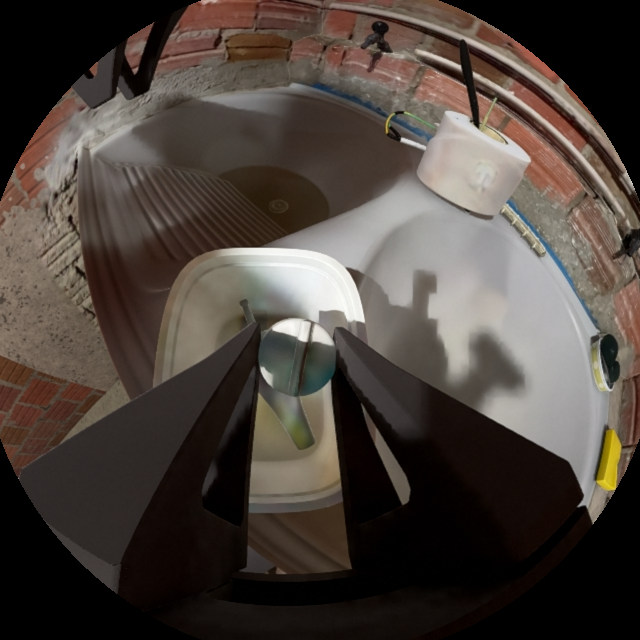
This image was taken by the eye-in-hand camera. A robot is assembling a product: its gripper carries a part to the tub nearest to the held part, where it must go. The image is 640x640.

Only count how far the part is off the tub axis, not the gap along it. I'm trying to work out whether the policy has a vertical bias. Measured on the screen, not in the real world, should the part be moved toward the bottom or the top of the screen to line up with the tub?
Bottom
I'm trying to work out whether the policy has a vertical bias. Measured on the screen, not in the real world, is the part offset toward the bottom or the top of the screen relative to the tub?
Top
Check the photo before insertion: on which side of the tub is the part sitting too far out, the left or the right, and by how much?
The right, 13 mm
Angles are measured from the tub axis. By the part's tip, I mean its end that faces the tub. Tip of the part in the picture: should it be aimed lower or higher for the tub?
lower
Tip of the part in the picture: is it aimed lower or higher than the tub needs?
higher
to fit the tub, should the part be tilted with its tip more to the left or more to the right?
right
